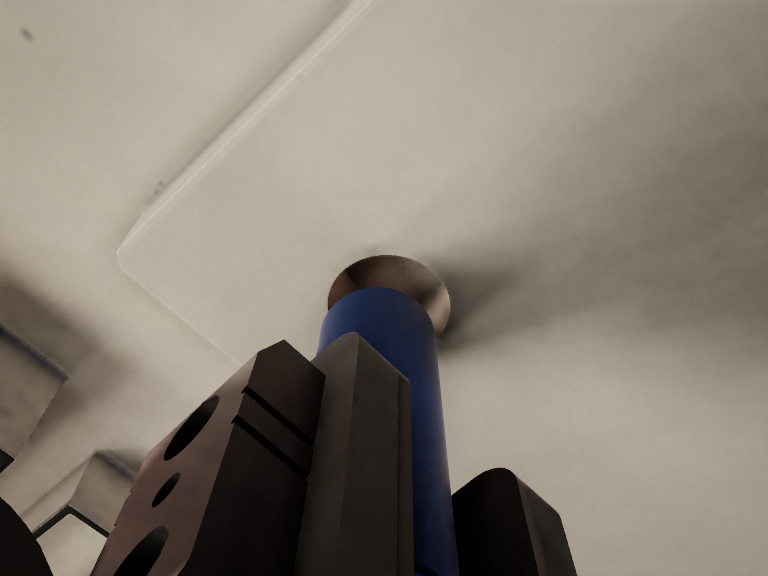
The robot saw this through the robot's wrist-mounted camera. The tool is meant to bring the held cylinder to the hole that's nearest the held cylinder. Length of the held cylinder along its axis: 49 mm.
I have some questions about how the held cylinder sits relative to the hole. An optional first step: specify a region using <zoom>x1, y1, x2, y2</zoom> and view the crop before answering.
<zoom>260, 230, 510, 480</zoom>
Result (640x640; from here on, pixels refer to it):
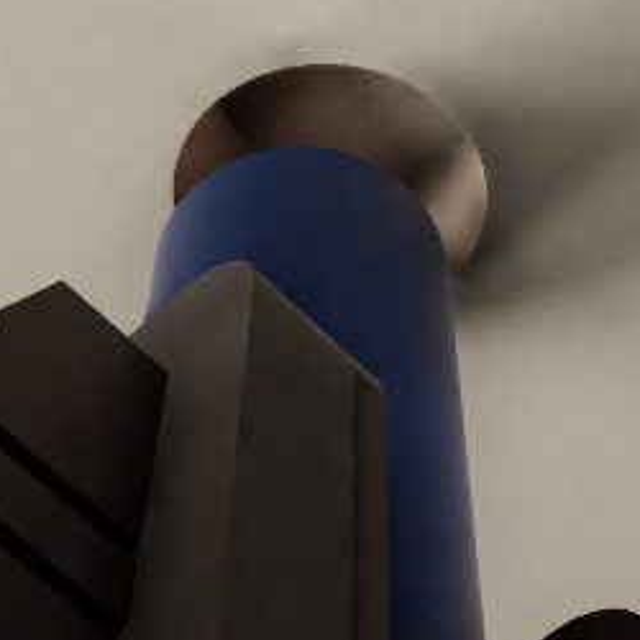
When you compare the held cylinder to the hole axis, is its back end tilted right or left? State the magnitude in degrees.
Right, 6°
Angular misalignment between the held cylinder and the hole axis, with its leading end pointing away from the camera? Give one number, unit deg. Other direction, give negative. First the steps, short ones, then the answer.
Leading end at (300, 279)
10 mm back along its center line: (298, 379)
If it were straight, that would be at (271, 402)
The difference has a component of 25.8 px towards the camera
At about 15.83 px/mm, that's 25.8 / 15.83 = 1.6 mm
Its back end leans asin(1.6 / 10) = 9° that way, so its leading end points away from the camera
So: +9
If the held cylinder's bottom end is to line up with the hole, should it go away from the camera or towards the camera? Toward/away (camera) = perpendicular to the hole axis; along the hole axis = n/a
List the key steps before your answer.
Leading end at (300, 279), hole at (328, 199)
Gap along the axis ≈ 4.7 mm
Pushed straight in, it lands at (312, 226)
Its miss has a component of 29.7 px away from the camera
Scale that way ≈ 15.08 px/mm
Offset = 29.7 / 15.08 = 2.0 mm
So: Towards
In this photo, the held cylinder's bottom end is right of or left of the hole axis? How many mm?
Left, 0.5 mm
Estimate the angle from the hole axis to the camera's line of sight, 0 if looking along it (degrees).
36°
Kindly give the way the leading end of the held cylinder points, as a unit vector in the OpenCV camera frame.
[0.00, -0.43, 0.90]
